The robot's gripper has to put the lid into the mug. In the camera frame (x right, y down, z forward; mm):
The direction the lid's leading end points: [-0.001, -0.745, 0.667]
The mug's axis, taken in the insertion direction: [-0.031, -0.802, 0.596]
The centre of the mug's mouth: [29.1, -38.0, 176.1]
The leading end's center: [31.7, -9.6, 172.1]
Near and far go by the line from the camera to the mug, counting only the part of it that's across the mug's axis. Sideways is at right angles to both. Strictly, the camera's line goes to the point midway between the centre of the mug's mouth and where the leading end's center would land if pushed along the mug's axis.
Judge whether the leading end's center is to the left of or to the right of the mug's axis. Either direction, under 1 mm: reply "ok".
left
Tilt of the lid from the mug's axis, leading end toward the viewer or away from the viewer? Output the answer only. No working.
away
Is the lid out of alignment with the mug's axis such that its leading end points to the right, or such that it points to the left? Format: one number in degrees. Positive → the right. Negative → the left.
0
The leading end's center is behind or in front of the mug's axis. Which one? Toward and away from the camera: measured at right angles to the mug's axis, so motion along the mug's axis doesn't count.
behind
